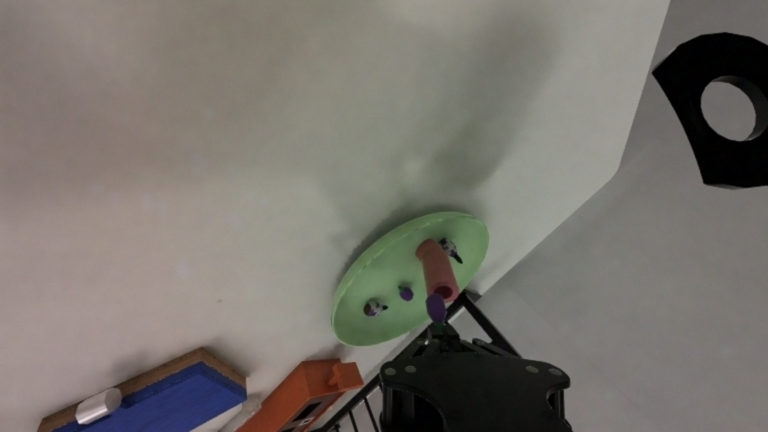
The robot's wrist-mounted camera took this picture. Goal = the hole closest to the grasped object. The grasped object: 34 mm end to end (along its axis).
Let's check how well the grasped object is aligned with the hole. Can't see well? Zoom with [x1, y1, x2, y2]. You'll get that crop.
[370, 230, 470, 330]
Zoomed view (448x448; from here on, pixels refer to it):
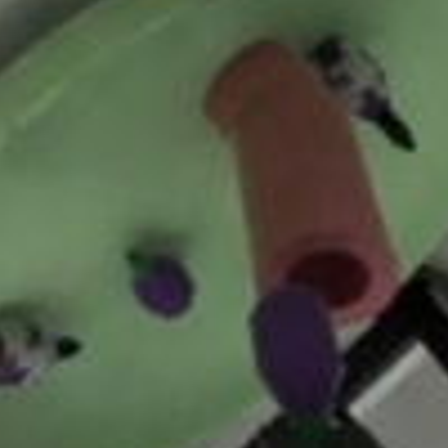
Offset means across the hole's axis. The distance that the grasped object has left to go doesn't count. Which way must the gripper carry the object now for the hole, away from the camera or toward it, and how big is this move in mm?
Away from the camera, 9.4 mm.
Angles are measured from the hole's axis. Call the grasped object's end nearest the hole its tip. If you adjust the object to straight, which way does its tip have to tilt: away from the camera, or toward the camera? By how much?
Away from the camera, 7.4 degrees
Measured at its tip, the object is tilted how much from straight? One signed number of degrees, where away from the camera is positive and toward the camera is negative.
-7.4°
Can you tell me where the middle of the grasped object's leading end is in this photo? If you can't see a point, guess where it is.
(285, 301)
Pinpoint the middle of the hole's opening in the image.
(327, 281)
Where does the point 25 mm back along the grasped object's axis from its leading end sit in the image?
(312, 431)
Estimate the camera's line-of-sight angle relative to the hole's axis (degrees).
48.5 deg
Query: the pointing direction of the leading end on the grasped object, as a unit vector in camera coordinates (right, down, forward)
[-0.01, -0.60, 0.80]
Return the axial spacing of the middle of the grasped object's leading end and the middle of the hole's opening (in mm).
11.2 mm
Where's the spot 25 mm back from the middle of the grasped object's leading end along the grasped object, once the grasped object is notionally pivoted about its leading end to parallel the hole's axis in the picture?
(309, 420)
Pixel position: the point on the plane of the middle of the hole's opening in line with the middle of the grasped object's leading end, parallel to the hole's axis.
(277, 256)
